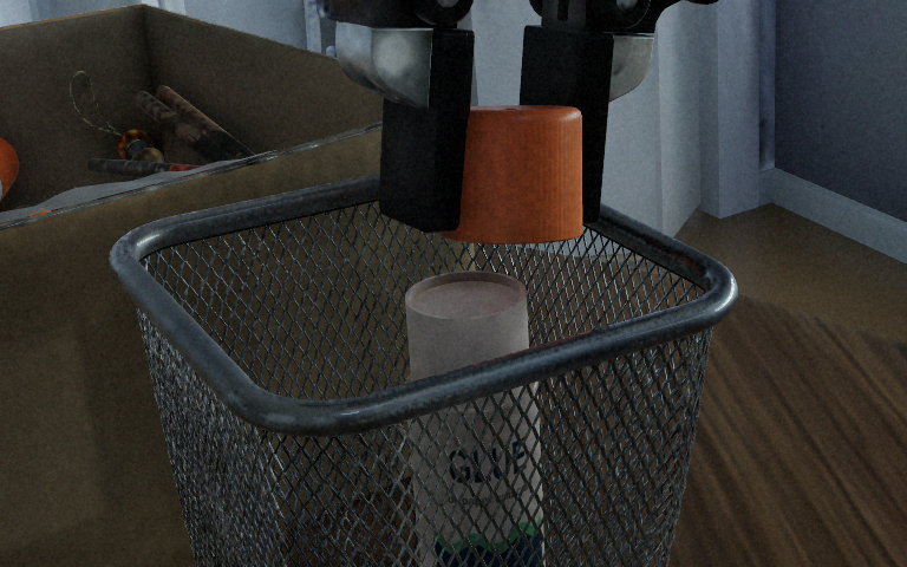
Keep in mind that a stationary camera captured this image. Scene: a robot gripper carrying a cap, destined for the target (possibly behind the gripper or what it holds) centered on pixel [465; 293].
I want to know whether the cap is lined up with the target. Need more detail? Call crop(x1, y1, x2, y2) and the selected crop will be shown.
crop(290, 0, 710, 420)
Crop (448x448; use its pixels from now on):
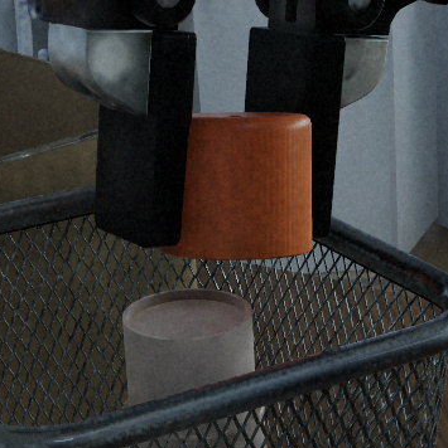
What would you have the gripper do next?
Swing the cap's upper end 3° left and 14° to the near side, pivoting on its lower end. Move the cap 9.5 mm left and 2.1 mm to the near side. Then guide it straight on.
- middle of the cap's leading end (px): (235, 250)
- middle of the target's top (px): (187, 312)
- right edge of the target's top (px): (252, 309)
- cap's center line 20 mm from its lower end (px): (235, 140)
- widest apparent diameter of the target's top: 130 px
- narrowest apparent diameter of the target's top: 52 px
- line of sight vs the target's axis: 66°
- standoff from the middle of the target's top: 11.1 mm
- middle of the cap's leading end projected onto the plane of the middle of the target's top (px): (238, 305)
